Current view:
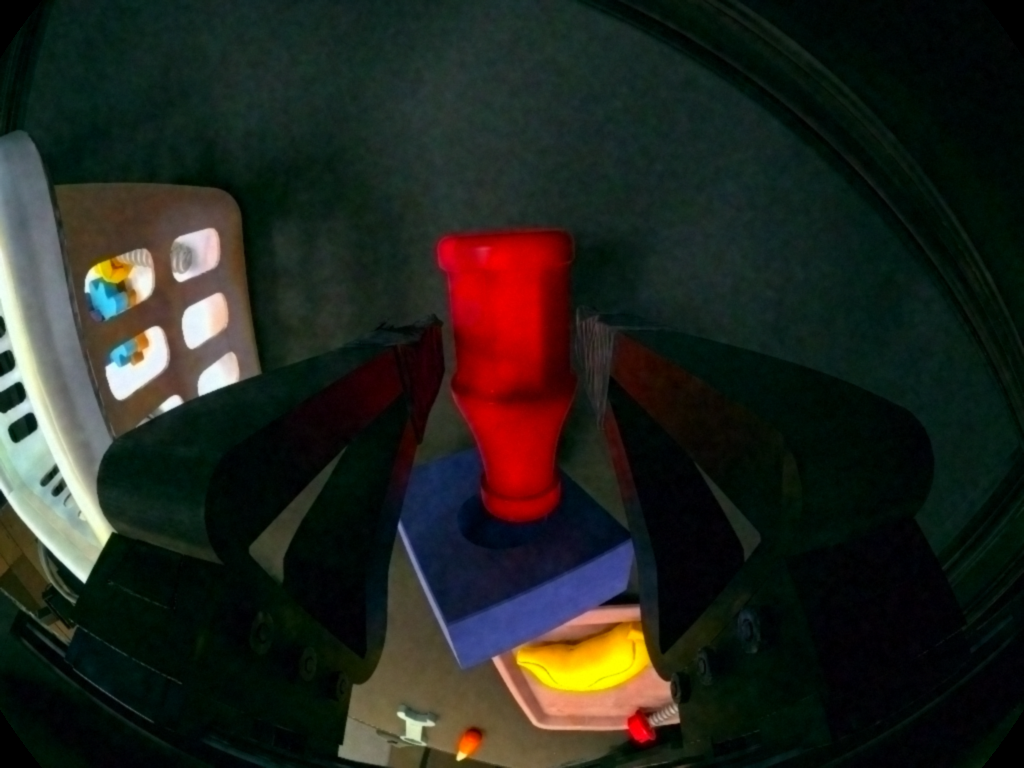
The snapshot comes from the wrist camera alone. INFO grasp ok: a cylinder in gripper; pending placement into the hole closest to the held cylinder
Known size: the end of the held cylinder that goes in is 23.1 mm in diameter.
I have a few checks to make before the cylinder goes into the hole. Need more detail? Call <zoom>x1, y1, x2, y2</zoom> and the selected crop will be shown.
<zoom>270, 120, 710, 560</zoom>
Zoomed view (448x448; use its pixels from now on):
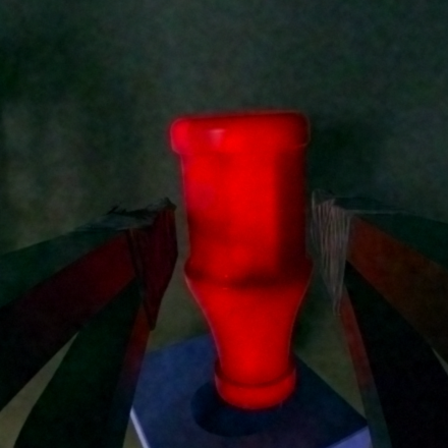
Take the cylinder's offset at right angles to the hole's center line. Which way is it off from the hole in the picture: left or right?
Right
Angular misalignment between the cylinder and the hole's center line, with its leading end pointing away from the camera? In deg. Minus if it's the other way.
-3
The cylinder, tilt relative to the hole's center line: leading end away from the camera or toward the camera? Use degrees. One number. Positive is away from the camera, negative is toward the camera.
-3
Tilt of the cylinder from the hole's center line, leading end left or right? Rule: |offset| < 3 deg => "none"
none
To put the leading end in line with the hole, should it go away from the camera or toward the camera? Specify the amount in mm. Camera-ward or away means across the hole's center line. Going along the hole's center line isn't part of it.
away, 0.4 mm
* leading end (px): [255, 385]
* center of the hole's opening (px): [235, 402]
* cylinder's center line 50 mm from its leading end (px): [245, 219]
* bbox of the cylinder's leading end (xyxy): [216, 362, 295, 411]
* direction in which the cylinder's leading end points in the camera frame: [0.06, 0.92, 0.39]
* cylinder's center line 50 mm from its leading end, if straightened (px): [244, 222]
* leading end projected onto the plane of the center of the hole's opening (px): [257, 402]
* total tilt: 3 deg
